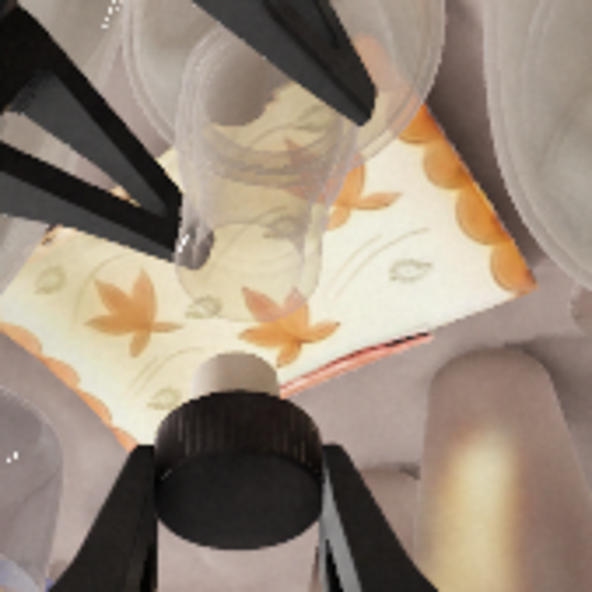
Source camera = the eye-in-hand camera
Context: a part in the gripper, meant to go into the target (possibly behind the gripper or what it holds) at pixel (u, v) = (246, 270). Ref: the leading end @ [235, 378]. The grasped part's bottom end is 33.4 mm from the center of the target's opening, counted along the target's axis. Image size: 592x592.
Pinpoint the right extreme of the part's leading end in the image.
[278, 380]
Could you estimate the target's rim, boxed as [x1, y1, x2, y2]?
[190, 225, 302, 312]
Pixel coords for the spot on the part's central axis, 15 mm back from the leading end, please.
[236, 444]
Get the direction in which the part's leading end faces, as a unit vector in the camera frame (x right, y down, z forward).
[0.03, -0.73, 0.68]
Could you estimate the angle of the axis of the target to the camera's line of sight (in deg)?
40 degrees
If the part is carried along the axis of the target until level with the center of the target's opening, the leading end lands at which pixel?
[251, 259]
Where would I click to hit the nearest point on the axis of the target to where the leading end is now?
[229, 389]
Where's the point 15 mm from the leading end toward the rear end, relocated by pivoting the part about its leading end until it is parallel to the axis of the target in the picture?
[226, 443]
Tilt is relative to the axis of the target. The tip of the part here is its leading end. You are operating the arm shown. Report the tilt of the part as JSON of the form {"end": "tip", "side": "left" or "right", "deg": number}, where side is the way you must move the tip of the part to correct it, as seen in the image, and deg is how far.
{"end": "tip", "side": "right", "deg": 7}
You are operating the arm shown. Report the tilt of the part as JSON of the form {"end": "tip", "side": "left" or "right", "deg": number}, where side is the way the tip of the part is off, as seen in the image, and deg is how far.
{"end": "tip", "side": "left", "deg": 7}
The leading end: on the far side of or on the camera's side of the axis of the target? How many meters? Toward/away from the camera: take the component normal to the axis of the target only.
camera's side, 0.0030 m
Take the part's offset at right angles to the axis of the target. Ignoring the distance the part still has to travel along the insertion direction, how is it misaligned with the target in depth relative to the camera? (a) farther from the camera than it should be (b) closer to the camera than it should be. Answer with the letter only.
b
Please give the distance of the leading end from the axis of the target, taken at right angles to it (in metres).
0.0031 m
